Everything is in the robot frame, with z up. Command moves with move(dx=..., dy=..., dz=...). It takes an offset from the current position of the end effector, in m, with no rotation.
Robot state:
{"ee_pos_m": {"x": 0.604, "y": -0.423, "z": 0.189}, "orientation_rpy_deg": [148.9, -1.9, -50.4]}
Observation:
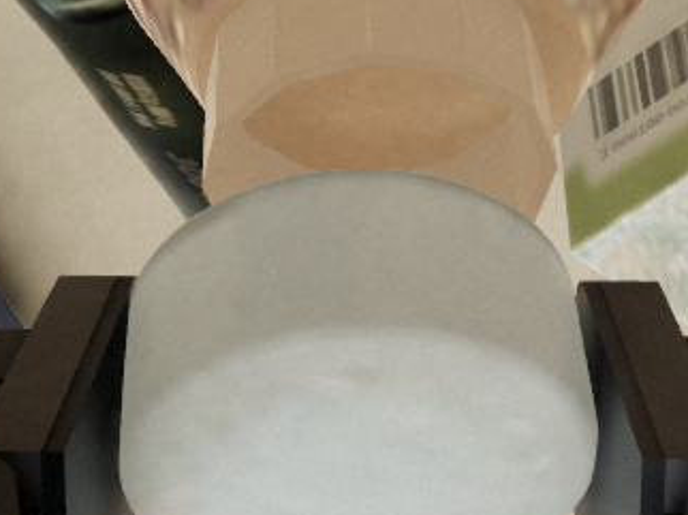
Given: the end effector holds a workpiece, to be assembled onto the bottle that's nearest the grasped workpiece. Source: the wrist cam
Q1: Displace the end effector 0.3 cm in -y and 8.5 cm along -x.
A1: move(dx=-0.085, dy=-0.003, dz=0.000)
